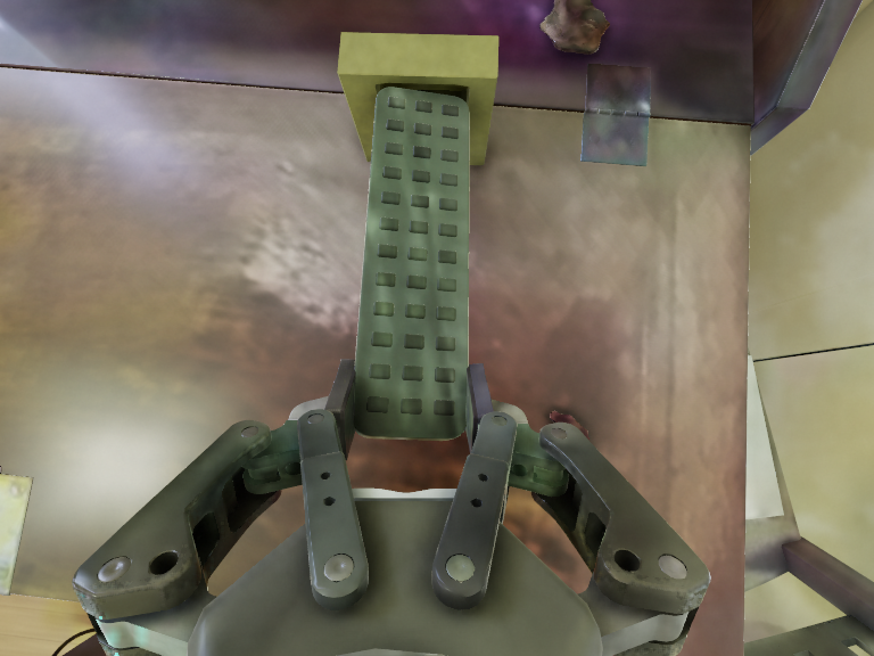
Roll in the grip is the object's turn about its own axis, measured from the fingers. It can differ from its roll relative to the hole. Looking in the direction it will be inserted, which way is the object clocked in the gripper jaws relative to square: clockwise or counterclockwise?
Clockwise

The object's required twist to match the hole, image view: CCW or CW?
CCW

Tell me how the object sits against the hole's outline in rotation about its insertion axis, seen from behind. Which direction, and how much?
Clockwise, 10 degrees

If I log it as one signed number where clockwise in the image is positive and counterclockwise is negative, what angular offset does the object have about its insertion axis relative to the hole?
10°

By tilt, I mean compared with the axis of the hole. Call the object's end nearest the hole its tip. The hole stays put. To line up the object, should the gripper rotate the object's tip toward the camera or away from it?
Rotate the tip 8° toward the camera.

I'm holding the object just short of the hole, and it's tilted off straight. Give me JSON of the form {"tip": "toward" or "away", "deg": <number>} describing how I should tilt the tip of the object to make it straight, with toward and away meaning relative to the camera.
{"tip": "toward", "deg": 8}
